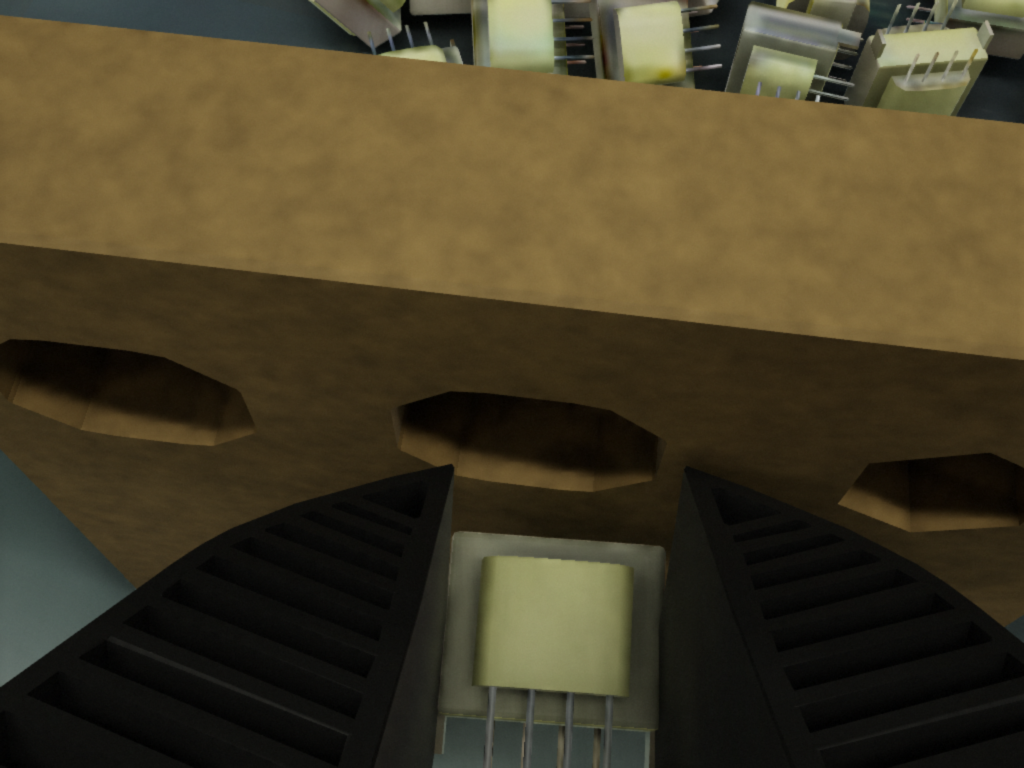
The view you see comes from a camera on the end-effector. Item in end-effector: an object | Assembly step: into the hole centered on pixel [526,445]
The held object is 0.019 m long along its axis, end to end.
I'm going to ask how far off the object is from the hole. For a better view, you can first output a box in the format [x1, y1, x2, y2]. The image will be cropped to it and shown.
[220, 170, 810, 760]
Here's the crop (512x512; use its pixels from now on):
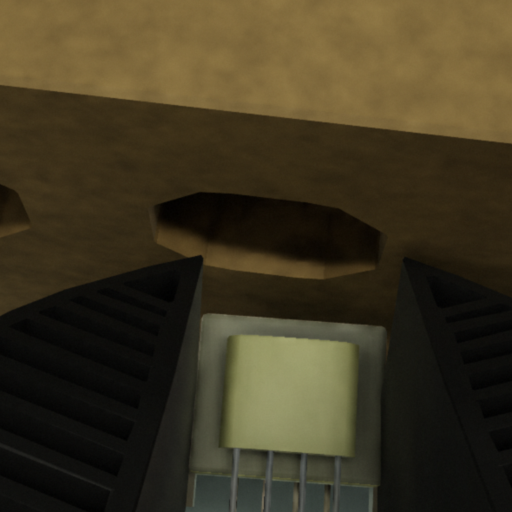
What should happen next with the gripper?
Swing the object's rear end 3° left and 9° closer to the camera, pivoting on its leading end. Move the object 3 mm left and 12 mm closer to the camera. Then slide it straight in.
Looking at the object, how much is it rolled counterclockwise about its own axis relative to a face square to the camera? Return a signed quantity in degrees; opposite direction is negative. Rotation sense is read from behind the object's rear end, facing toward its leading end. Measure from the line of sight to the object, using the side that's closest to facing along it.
-2
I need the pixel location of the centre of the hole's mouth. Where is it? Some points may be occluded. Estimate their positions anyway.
[266, 239]
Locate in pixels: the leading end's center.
[293, 324]
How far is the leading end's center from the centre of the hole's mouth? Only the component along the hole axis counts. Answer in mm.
3 mm
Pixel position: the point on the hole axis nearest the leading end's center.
[261, 275]
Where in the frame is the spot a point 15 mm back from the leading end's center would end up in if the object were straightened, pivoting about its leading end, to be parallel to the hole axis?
[275, 481]
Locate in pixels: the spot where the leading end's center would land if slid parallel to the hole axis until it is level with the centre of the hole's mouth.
[296, 291]
